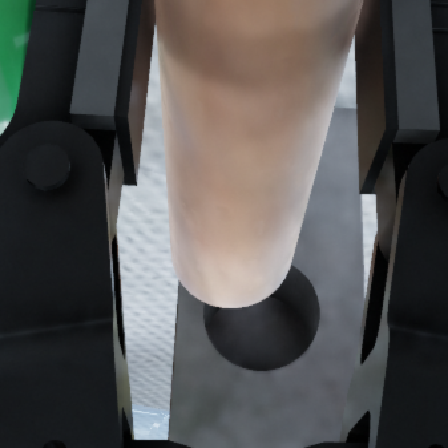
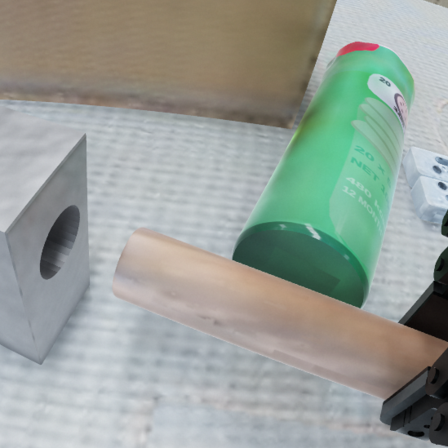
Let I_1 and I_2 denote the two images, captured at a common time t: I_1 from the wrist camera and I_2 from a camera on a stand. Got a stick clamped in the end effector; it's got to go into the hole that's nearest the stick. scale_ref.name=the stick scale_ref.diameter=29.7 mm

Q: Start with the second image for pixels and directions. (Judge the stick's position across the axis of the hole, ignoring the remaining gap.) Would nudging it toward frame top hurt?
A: Yes
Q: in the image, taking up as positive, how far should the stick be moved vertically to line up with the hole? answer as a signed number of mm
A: -3.2 mm
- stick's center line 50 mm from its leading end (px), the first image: (239,175)
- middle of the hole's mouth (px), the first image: (262,312)
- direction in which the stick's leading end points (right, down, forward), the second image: [-0.91, -0.35, 0.22]
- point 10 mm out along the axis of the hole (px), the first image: (264,300)
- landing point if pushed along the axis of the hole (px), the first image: (229,281)
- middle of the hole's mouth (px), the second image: (60,242)
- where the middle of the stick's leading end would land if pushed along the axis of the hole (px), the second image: (72,238)
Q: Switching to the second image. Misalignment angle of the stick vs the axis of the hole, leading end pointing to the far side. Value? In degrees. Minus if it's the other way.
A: 1
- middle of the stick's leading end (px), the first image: (232,251)
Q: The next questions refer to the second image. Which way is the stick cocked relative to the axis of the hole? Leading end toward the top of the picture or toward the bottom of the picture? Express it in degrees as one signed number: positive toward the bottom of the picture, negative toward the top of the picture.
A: 1
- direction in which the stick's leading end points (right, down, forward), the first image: [-0.12, 0.51, 0.85]
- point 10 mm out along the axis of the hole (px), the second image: (83,252)
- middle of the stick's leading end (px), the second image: (126,260)
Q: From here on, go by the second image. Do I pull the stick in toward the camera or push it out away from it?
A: Pull it in toward the camera, 11.5 mm.
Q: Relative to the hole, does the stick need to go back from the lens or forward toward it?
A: Forward toward the lens, 11.5 mm.
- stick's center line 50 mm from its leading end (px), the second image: (247,307)
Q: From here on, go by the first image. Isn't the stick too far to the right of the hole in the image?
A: No
